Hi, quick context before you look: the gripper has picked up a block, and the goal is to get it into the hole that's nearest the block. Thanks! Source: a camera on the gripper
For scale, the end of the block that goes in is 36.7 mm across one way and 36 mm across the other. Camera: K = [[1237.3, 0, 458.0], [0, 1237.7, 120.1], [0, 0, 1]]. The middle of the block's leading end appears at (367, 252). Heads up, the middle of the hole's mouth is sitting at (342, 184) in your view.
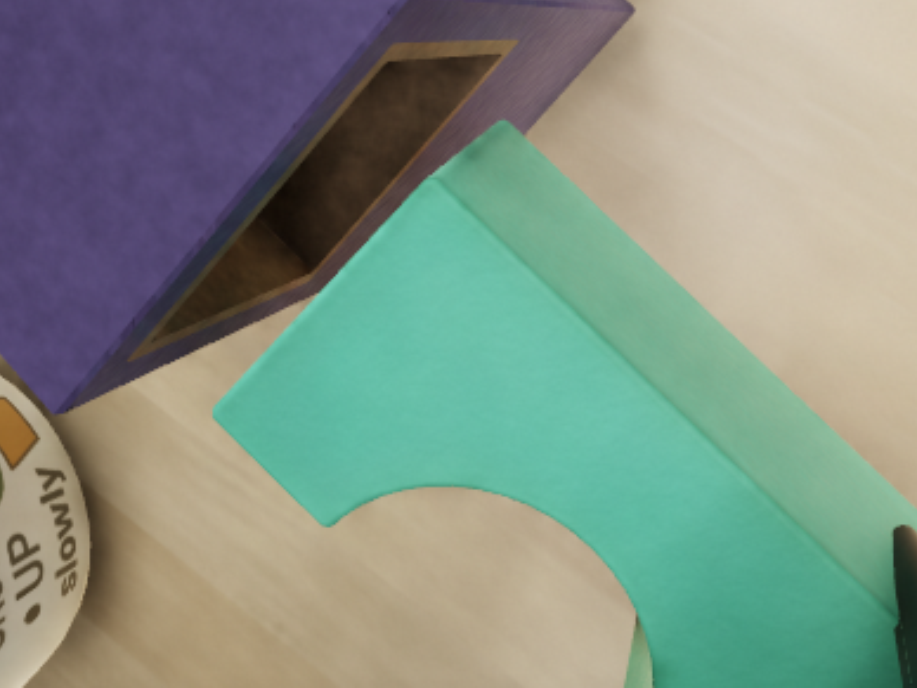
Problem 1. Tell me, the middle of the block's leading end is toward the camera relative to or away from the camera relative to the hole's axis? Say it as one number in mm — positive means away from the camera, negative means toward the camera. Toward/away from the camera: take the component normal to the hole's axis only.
-3.8
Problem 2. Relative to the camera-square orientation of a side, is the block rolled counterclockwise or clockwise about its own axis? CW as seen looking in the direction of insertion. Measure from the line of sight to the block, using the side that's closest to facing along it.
Counterclockwise
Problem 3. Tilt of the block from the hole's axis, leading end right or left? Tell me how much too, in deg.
Left, 1 deg
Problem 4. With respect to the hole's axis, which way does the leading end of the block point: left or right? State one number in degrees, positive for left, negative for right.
1
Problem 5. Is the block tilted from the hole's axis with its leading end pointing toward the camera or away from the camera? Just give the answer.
Toward
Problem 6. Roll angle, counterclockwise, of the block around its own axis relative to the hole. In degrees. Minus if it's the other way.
1
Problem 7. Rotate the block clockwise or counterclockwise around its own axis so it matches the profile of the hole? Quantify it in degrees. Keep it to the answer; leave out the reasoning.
Clockwise, 1 deg
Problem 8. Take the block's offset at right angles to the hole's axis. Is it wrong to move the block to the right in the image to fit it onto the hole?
No
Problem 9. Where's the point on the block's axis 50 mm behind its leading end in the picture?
(685, 560)
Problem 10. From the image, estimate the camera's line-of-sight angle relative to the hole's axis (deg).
78 deg
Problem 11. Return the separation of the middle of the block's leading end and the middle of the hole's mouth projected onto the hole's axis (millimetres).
8.5 mm
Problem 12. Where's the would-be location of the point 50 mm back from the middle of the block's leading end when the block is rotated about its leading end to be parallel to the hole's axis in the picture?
(687, 580)
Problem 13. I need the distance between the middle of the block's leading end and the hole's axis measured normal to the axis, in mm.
5.1 mm
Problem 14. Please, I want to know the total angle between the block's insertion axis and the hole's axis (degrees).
7 deg
